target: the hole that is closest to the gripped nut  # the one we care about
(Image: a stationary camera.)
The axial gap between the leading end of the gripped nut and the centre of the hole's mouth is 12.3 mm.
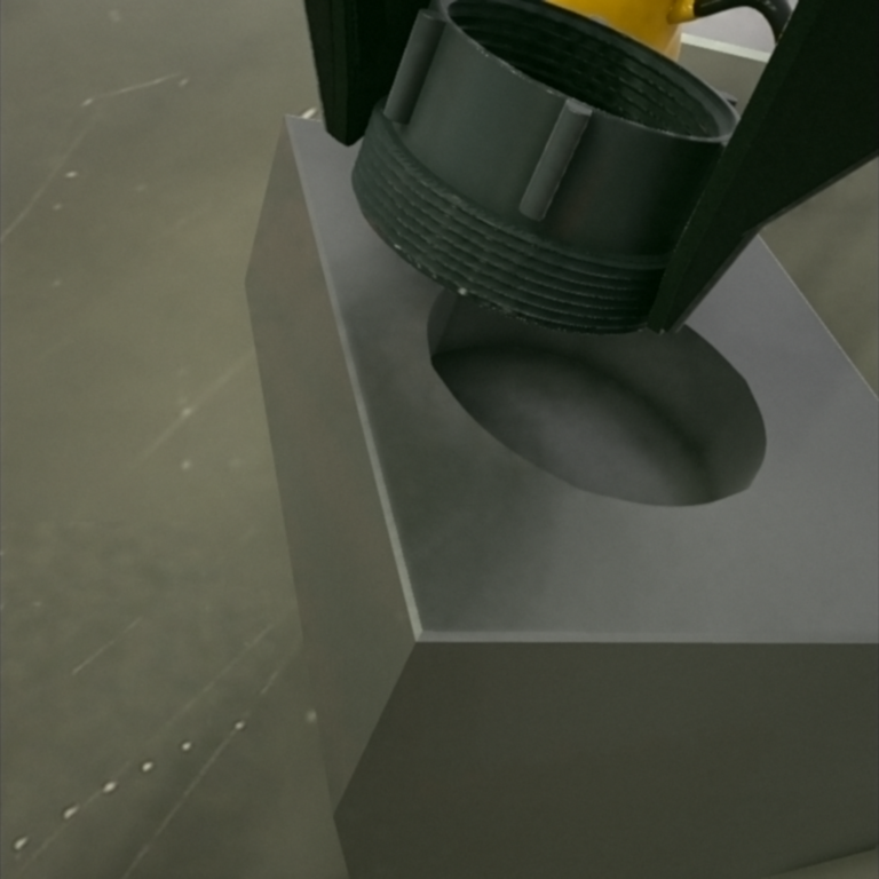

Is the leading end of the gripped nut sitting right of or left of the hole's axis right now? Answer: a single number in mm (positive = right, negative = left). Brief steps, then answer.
Leading end at [510, 239], hole at [599, 373]
Gap along the axis ≈ 12.3 mm
Pushed straight in, it lands at [486, 298]
Its miss has a component of 133.9 px left
Scale that way ≈ 5.85 px/mm
Offset = 133.9 / 5.85 = 22.9 mm
=> -22.9
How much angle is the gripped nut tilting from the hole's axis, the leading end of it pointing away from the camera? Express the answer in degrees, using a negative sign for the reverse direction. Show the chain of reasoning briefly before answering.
Leading end at [510, 239]
30 mm back along its center line: [586, 71]
If it were straight, that would be at [578, 74]
The difference has a component of 6.9 px away from the camera
At about 2.38 px/mm, that's 6.9 / 2.38 = 2.9 mm
Its back end leans asin(2.9 / 30) = 6° that way, so its leading end points toward the camera
=> -6
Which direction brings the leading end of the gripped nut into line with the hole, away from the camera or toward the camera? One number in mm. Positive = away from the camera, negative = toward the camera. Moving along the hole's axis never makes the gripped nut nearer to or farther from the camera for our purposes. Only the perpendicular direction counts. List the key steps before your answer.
Leading end at [510, 239], hole at [599, 373]
Gap along the axis ≈ 12.3 mm
Pushed straight in, it lands at [486, 298]
Its miss has a component of 21.1 px away from the camera
Scale that way ≈ 3.11 px/mm
Offset = 21.1 / 3.11 = 6.8 mm
=> -6.8
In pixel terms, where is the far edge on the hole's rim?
[629, 289]
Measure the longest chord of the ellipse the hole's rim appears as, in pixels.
366 px
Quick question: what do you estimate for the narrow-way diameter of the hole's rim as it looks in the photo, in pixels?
199 px
